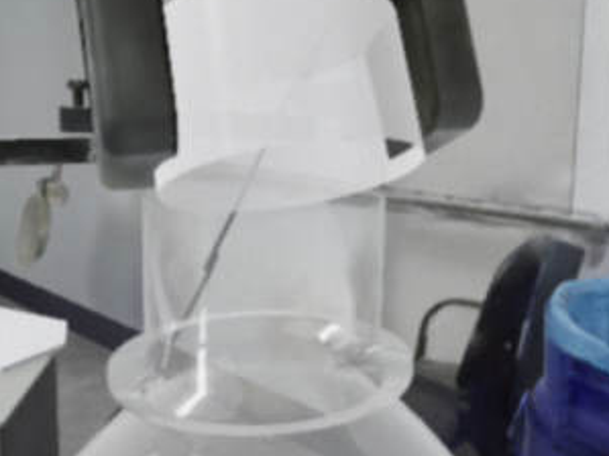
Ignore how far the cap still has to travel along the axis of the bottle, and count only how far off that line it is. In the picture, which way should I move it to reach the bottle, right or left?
left
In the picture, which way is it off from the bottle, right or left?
right
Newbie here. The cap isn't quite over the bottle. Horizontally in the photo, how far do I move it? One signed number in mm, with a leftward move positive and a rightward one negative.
+3.1 mm
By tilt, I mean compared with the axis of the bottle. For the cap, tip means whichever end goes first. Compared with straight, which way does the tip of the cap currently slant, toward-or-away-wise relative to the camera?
Toward the camera
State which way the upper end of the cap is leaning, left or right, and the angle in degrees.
Left, 9.5 degrees
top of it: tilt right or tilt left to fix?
right
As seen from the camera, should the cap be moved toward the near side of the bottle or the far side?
near
